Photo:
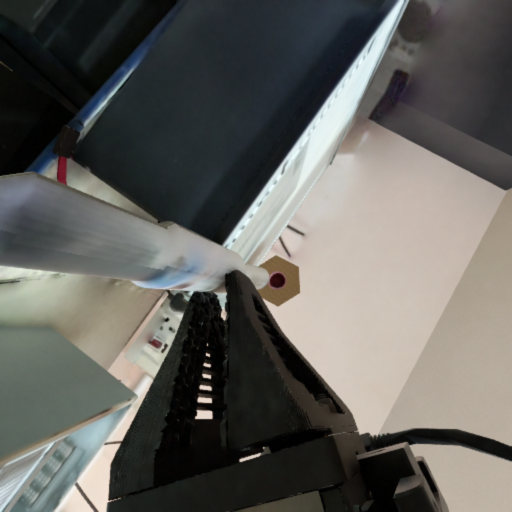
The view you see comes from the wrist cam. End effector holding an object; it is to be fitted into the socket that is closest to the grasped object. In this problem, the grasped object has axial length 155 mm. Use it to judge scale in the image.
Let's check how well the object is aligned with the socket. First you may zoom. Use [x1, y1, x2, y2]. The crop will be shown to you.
[200, 210, 300, 310]
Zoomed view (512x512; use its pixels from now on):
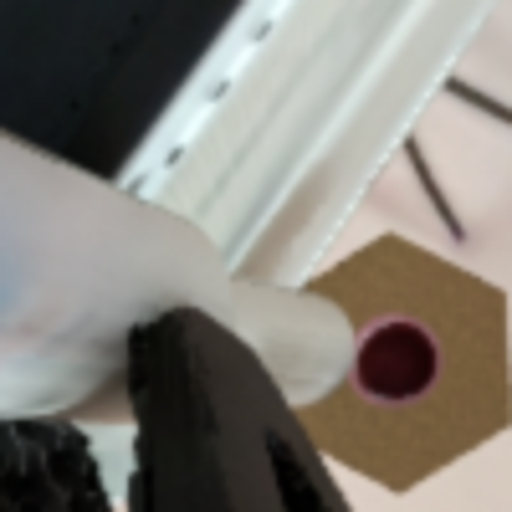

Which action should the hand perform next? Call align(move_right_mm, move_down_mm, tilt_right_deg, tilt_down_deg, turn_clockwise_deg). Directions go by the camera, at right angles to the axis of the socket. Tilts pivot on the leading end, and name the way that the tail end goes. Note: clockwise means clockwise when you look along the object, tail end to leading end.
align(7.0, 2.0, 14, 5, 0)

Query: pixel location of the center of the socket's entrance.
[394, 361]

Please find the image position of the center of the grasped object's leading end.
[298, 349]

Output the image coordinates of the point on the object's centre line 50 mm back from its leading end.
[132, 306]

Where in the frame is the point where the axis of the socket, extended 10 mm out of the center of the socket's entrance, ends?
[392, 362]

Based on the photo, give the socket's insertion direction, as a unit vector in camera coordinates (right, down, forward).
[0.12, 0.09, 0.99]

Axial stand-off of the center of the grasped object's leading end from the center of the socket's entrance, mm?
Can't tell exactly from nearly end-on: roughly 128 to 162 mm. A look from the side would help.

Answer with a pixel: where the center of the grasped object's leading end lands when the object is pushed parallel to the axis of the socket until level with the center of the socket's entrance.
[364, 353]

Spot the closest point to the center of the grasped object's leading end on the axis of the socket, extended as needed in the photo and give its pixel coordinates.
[348, 364]
